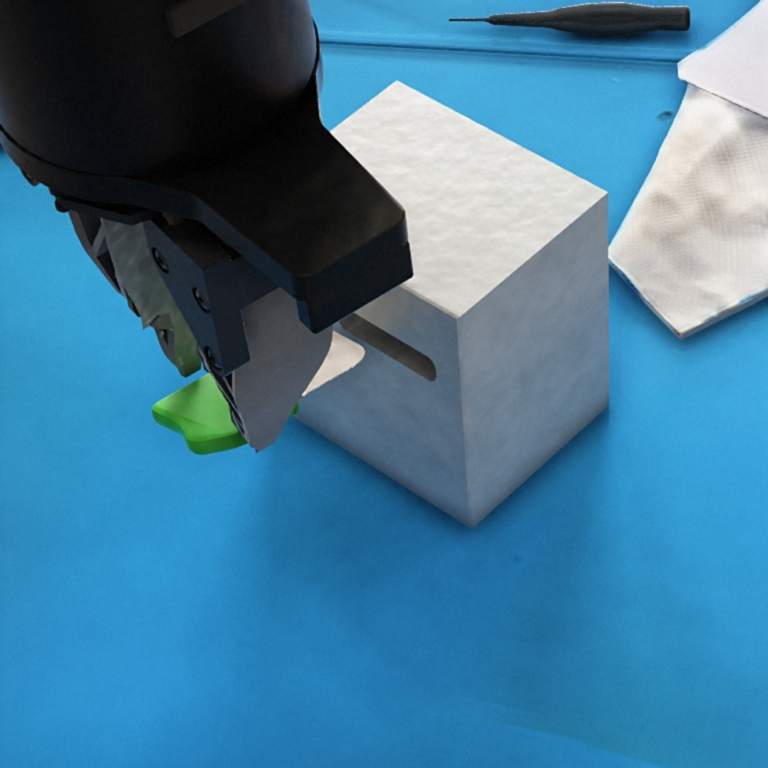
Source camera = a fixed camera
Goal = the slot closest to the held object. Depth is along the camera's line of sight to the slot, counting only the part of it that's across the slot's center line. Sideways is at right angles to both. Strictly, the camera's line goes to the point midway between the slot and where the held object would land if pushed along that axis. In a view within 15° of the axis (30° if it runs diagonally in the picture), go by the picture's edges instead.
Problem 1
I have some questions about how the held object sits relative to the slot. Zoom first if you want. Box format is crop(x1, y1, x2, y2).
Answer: crop(150, 200, 540, 590)
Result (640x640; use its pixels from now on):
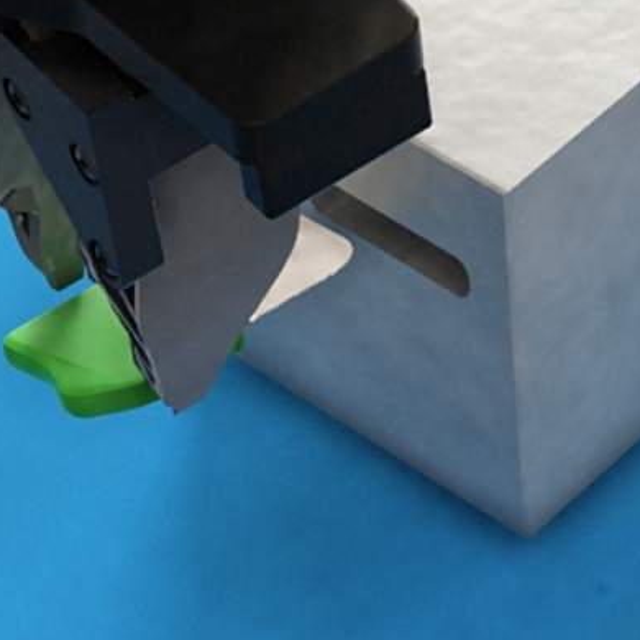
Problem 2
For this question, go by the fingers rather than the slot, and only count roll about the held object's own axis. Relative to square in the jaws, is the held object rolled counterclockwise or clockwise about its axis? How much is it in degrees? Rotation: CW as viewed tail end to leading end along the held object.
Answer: Counterclockwise, 16.5°
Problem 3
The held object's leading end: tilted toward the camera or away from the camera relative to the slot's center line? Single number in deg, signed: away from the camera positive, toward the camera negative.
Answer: -5.8
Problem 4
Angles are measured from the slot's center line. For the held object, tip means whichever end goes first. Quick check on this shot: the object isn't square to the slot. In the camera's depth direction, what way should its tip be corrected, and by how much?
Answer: Away from the camera, 5.8°
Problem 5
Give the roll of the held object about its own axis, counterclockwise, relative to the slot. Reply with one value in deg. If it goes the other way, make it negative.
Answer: 16.9
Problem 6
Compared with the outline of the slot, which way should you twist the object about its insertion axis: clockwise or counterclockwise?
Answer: Twist it clockwise.
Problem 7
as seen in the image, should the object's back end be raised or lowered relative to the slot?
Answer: it should be lowered.
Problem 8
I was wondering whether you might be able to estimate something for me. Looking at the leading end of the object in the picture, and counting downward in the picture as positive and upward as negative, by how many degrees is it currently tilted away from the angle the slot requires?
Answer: +7.9°
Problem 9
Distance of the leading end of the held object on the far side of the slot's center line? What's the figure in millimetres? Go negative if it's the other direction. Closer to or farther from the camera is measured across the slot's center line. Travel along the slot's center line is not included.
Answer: 9.2
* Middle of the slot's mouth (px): (387, 235)
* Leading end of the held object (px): (319, 225)
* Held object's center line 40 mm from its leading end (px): (92, 361)
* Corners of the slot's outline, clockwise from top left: (305, 167), (468, 264), (471, 303), (309, 206)
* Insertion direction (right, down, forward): [0.67, -0.56, 0.48]
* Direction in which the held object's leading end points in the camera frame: [0.79, -0.48, 0.39]
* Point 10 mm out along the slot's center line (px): (339, 274)
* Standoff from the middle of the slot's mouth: 2.3 mm
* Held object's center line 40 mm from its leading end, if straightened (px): (124, 385)
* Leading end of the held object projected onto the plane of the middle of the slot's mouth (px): (330, 216)
